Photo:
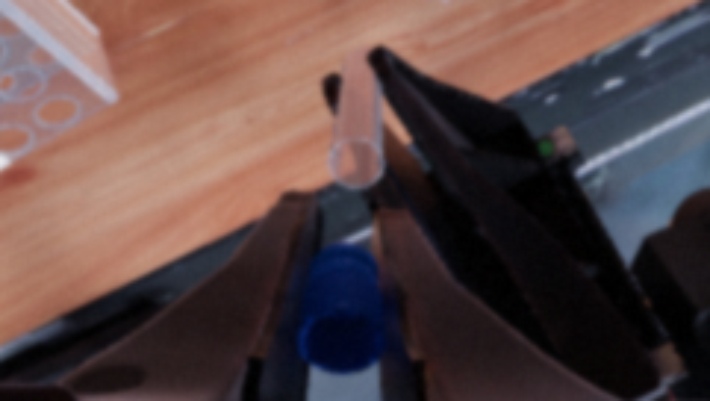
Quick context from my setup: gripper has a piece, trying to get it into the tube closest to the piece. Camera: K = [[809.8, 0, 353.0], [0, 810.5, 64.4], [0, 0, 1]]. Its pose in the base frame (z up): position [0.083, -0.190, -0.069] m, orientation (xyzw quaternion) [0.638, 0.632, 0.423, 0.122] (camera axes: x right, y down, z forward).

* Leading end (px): (344, 264)
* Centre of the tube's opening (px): (356, 163)
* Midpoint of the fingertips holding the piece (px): (344, 194)
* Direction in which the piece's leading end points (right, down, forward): [0.02, -0.46, 0.89]
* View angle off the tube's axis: 24.2°
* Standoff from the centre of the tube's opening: 47 mm
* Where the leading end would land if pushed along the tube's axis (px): (352, 149)

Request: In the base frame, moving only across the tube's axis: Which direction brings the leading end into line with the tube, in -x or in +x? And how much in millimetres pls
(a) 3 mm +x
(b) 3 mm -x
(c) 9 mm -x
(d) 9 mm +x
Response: a

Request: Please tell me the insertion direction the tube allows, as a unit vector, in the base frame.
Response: [0.45, 0.44, -0.78]

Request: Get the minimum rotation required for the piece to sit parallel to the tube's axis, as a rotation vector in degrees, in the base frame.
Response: [2, -9, -4]

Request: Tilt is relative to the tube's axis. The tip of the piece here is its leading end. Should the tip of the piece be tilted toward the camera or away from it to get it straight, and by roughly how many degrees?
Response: Away from the camera, 10.2°

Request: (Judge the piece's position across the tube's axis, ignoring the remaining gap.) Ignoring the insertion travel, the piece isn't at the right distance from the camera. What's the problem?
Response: It's too close to the camera.

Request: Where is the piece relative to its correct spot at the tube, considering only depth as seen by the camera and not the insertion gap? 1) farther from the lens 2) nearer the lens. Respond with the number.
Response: 2
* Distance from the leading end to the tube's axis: 3 mm
